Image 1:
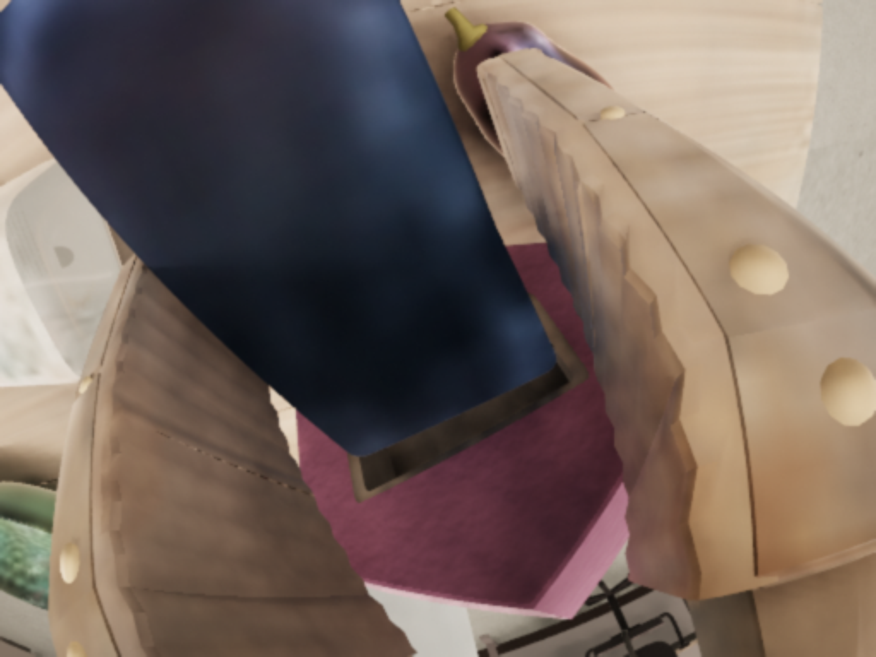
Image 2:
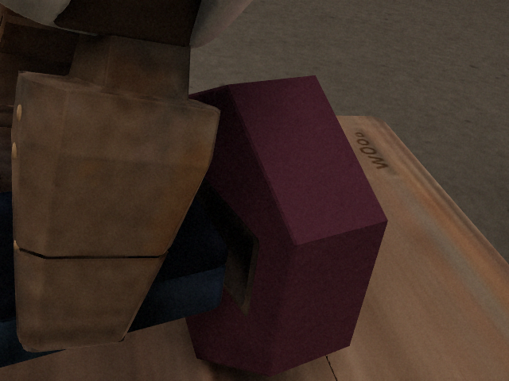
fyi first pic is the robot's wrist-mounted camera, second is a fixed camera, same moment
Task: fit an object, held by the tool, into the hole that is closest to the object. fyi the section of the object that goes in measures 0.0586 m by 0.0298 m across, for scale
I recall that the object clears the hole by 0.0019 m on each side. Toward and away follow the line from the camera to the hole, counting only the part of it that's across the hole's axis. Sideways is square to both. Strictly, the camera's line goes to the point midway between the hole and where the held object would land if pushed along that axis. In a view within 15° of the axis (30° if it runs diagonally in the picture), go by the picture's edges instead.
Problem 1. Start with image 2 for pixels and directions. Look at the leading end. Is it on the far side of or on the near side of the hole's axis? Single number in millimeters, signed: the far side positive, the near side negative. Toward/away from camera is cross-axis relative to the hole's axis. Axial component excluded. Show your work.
Image 2: leading end at (199, 232), hole at (210, 227)
Image 1: leading end at (443, 378), hole at (448, 393)
Let g be the gap along the axis, d the offset away from image 2's camera, and s the offset downward in image 2
s ≈ 0.8 mm
In image 2 it looks 4.8 mm out along the axis: 0.91 g + 0.41 d = 4.8
In image 1 it looks 1.8 mm across the axis (right is positive): 0.91 d - 0.43 s = 1.8
Solving: g = 4.2 mm, d = 2.4 mm
So: 2.4

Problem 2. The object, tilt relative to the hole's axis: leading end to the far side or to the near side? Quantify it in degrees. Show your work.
Leading end at (199, 232)
50 mm back along its center line: (72, 256)
If it were straight, that would be at (75, 261)
The difference has a component of 1.7 px to the far side
At about 0.56 px/mm, that's 1.7 / 0.56 = 3.0 mm
Its back end leans asin(3.0 / 50) = 3° that way, so its leading end points to the near side
So: Near side, 3 degrees

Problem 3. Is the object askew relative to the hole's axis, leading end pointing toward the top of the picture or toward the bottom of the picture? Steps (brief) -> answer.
Leading end at (199, 232)
50 mm back along its center line: (72, 256)
If it were straight, that would be at (75, 261)
The difference has a component of 5.1 px toward the top of the picture
At about 2.73 px/mm, that's 5.1 / 2.73 = 1.9 mm
Its back end leans asin(1.9 / 50) = 2° that way, so its leading end points toward the bottom of the picture
So: Down

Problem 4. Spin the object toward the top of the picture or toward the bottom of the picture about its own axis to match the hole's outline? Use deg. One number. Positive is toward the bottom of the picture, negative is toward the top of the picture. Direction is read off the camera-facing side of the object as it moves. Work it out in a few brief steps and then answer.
Across its leading end, its midline runs from (196, 259) to (202, 203)
Matched to the hole, that would run from (196, 260) to (201, 202)
So it's rolled about 2° toward the bottom of the picture
So: -2

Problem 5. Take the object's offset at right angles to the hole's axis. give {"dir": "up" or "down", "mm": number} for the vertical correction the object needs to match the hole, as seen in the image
{"dir": "up", "mm": 0.8}
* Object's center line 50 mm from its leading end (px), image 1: (347, 236)
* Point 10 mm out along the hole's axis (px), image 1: (431, 374)
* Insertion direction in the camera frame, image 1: [0.46, 0.60, 0.65]
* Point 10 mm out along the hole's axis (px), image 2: (187, 233)
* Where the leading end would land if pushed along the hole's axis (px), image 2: (208, 230)
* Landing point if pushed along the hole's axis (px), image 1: (450, 386)
